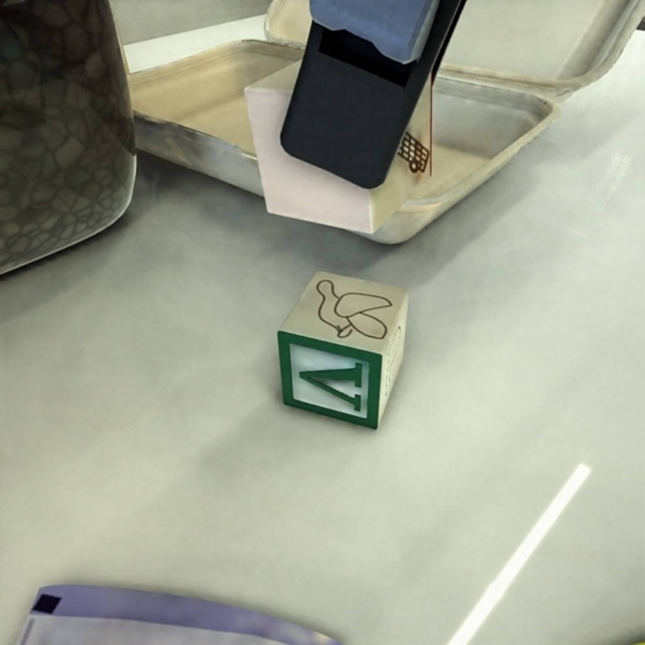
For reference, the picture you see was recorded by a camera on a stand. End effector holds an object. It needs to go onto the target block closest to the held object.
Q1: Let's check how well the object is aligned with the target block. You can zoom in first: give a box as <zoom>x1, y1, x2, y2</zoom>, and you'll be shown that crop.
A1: <zoom>210, 70, 540, 400</zoom>
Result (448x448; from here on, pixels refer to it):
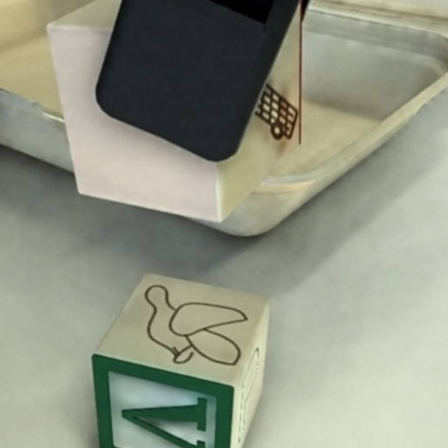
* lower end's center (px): (191, 169)
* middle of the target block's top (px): (185, 324)
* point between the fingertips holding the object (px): (192, 82)
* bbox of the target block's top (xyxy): [89, 270, 273, 389]
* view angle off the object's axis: 64 degrees
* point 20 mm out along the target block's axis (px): (186, 242)
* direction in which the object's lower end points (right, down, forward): [0.12, 0.78, 0.62]
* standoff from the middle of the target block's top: 35.3 mm
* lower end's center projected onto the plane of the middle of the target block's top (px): (189, 324)
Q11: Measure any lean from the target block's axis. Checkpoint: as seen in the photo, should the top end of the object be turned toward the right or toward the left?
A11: right
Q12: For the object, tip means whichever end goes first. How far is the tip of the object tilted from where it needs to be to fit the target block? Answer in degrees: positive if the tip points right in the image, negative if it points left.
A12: +6°
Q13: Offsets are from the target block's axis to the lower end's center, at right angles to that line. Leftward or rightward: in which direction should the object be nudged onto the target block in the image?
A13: Leftward
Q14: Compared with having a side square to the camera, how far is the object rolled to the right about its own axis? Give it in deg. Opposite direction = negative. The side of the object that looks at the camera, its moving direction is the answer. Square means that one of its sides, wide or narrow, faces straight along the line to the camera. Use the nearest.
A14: -32
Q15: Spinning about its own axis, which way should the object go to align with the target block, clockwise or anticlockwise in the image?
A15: It should go anticlockwise.
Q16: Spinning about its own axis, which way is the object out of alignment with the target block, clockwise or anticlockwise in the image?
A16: It's out clockwise.
